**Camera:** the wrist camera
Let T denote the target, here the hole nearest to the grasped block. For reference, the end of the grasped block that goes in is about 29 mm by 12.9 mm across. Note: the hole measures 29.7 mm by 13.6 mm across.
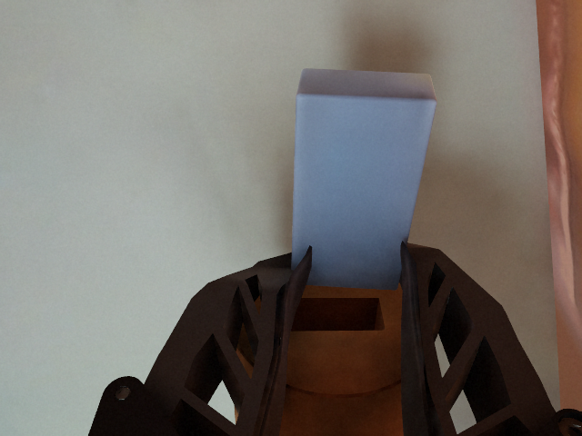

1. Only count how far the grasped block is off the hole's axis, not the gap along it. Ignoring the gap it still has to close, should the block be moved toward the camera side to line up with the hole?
Yes
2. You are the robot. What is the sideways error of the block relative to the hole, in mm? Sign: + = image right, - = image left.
+2.7 mm
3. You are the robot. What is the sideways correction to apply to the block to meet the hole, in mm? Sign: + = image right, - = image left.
-2.7 mm
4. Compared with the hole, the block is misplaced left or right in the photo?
Right
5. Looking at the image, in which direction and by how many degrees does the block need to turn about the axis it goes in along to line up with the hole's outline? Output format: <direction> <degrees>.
counterclockwise 6
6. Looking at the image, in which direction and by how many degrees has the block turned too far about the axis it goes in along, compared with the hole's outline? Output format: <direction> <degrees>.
clockwise 6
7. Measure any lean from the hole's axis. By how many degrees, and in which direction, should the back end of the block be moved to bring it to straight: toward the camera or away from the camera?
6°, away from the camera
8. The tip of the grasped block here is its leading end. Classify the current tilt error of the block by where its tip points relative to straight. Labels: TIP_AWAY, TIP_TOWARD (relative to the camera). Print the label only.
TIP_AWAY
